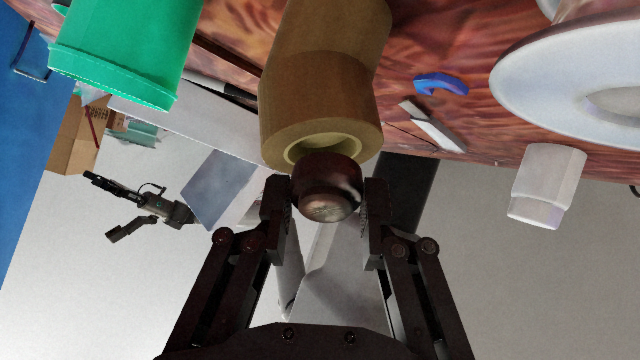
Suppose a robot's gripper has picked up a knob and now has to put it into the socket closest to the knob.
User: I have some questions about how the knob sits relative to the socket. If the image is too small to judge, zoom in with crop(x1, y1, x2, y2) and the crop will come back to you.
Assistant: crop(250, 90, 410, 250)
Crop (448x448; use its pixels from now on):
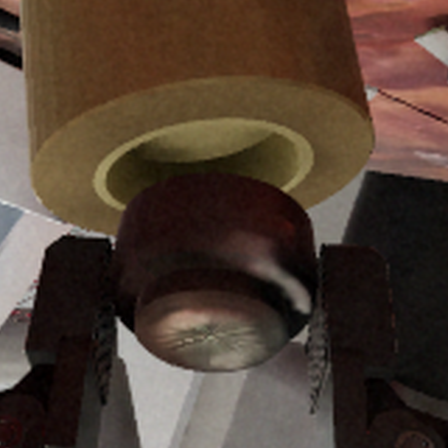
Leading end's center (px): [215, 236]
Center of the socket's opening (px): [204, 174]
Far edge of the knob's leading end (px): [219, 291]
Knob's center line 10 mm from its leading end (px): [212, 293]
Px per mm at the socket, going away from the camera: 2.8
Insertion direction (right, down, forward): [-0.12, -0.93, 0.35]
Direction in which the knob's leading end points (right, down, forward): [0.06, -0.81, 0.59]

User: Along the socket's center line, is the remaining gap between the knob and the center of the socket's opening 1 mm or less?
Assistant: No
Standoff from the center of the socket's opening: 12.5 mm
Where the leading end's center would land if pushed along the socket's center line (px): [205, 161]

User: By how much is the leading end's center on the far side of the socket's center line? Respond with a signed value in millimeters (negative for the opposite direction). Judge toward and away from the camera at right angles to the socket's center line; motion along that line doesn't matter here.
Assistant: -4.7

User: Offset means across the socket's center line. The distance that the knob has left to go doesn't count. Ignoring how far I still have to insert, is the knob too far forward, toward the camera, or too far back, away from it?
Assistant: It's too far forward.

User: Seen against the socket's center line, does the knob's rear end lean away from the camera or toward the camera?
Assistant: Toward

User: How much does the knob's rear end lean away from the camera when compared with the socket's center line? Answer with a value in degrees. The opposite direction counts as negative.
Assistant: -16.3

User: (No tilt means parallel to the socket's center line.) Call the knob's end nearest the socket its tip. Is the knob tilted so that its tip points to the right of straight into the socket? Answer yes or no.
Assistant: yes

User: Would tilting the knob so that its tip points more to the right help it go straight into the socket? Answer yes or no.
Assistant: no
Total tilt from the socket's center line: 18.4°
